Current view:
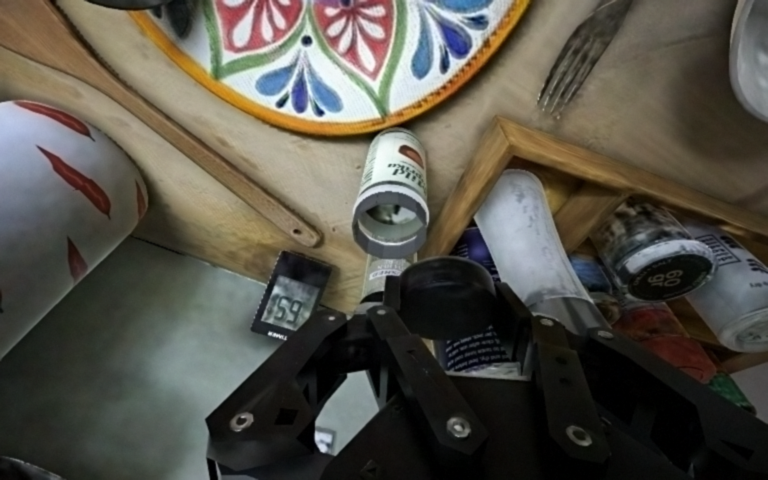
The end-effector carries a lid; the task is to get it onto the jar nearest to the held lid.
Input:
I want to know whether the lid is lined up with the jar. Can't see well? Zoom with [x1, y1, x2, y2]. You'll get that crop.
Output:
[260, 120, 550, 410]
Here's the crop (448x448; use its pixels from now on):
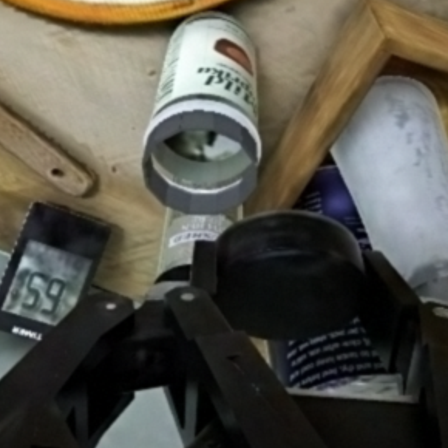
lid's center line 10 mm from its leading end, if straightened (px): [285, 285]
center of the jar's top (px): [199, 174]
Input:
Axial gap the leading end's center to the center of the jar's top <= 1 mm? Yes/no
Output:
no
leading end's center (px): [283, 261]
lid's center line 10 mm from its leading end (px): [285, 285]
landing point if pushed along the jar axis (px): [277, 196]
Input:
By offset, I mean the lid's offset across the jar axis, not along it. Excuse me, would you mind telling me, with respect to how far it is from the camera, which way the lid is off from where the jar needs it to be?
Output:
Too far from the camera
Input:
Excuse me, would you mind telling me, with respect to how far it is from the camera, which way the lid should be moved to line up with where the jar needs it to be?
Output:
Nearer the camera
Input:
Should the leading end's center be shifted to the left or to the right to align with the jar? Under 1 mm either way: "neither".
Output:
left
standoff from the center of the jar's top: 33.4 mm
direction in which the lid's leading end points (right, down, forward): [0.06, -0.66, 0.75]
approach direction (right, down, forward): [0.07, -0.66, 0.74]
